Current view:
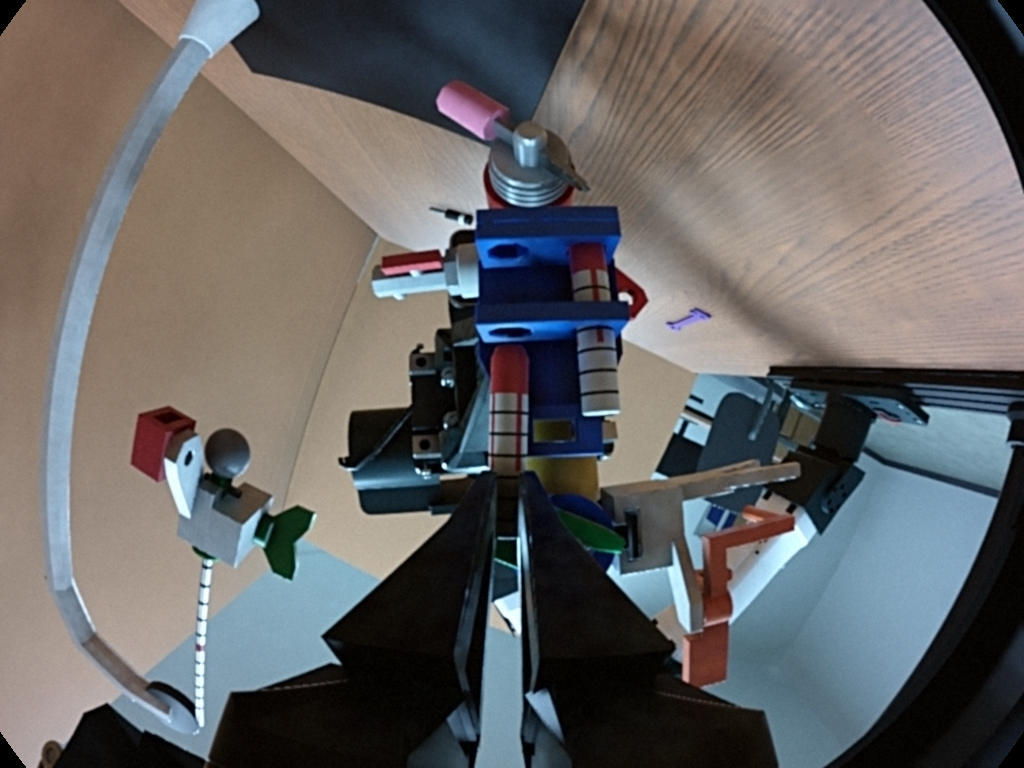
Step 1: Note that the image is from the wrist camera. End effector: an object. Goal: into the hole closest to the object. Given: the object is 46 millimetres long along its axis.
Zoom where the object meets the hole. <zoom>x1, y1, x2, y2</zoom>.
<zoom>400, 270, 620, 490</zoom>
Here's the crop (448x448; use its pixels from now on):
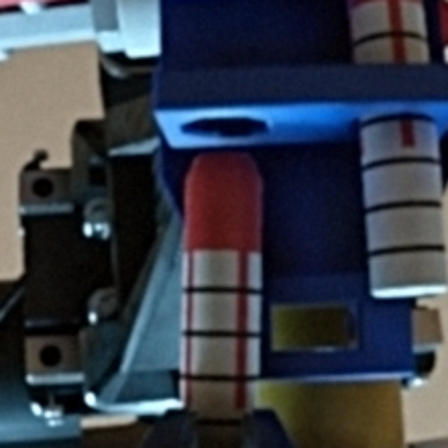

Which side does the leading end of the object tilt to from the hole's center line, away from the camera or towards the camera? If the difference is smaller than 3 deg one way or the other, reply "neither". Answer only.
neither

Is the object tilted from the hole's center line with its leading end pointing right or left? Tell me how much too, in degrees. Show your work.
Leading end at (224, 156)
30 mm back along its center line: (219, 407)
If it were straight, that would be at (234, 407)
The difference has a component of 15.7 px left
At about 8.51 px/mm, that's 15.7 / 8.51 = 1.8 mm
Its rear end leans asin(1.8 / 30) = 3° that way, so its leading end points right
=> 3 deg right

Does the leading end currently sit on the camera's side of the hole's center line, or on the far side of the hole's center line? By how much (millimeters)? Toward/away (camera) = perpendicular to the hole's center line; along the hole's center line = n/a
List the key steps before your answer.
Leading end at (224, 156), hole at (225, 126)
Gap along the axis ≈ 2.9 mm
Pushed straight in, it lands at (223, 132)
Its miss has a component of 5.9 px away from the camera
Scale that way ≈ 1.97 px/mm
Offset = 5.9 / 1.97 = 3.0 mm
=> 3.0 mm to the far side
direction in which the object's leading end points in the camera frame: [0.02, -0.99, 0.13]
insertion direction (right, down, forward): [-0.04, -0.99, 0.12]
